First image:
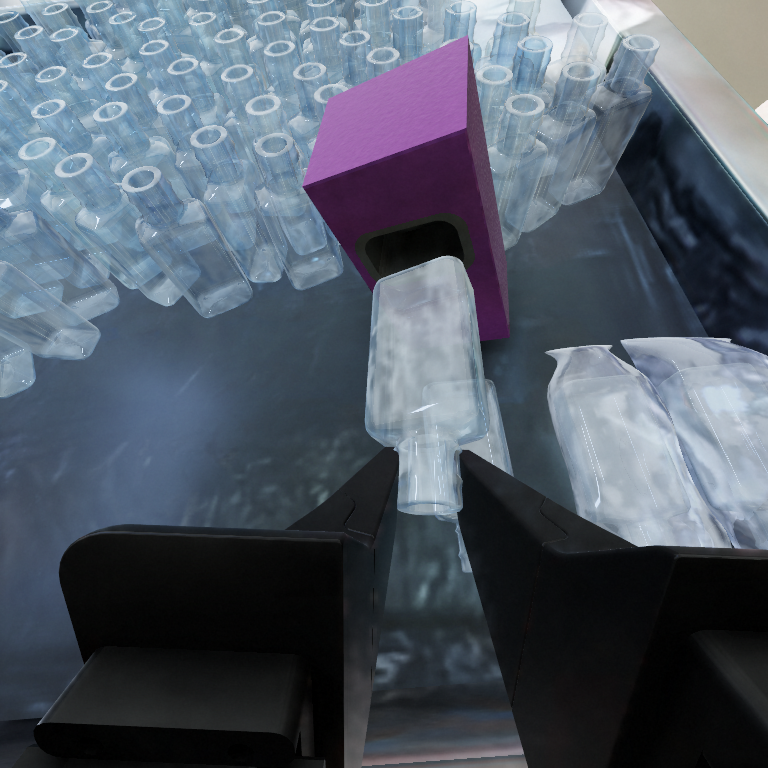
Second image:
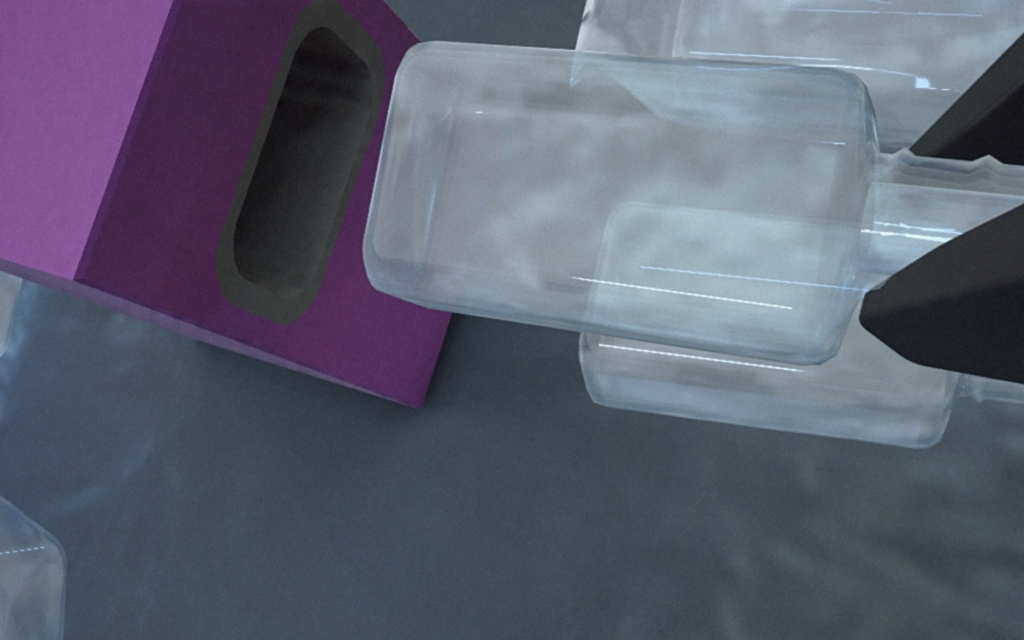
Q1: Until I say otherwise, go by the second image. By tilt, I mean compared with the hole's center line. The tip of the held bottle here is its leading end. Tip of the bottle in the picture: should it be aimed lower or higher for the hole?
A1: higher
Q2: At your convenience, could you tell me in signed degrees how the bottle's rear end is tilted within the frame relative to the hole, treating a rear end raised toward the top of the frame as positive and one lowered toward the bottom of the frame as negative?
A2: +6°
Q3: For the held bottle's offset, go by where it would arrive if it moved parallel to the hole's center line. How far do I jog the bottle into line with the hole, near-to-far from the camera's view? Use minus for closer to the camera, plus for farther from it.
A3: -4.2 mm
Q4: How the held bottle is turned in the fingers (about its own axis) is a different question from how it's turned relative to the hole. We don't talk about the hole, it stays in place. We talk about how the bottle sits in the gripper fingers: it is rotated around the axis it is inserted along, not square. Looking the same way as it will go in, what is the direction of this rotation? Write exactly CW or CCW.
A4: CCW
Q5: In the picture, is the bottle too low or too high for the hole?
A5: It's too high in the picture.
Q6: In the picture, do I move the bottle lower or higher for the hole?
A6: Move it lower in the picture.
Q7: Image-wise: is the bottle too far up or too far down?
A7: Too far up
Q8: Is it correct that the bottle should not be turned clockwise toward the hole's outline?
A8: No
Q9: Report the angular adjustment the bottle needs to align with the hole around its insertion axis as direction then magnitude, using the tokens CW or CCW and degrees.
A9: CW 4
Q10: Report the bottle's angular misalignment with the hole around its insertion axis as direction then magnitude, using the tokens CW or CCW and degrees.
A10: CCW 4
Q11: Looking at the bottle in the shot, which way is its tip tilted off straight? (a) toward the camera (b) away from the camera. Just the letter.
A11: b
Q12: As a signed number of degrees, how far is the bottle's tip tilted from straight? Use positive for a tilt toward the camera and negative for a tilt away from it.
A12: -2°
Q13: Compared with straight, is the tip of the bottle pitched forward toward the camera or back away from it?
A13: The tip is pitched back away from the camera.
